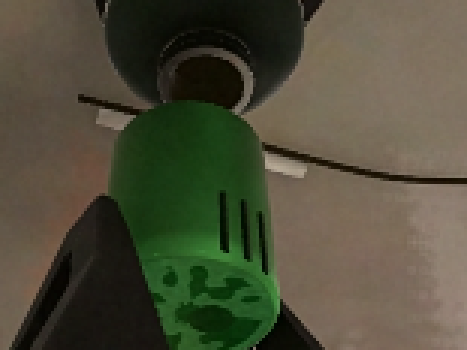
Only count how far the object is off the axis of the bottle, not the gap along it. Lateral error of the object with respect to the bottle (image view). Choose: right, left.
Left
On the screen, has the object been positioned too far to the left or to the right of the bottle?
It has been positioned too far to the left.
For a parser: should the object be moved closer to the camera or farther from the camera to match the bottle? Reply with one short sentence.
It should be moved closer to the camera.
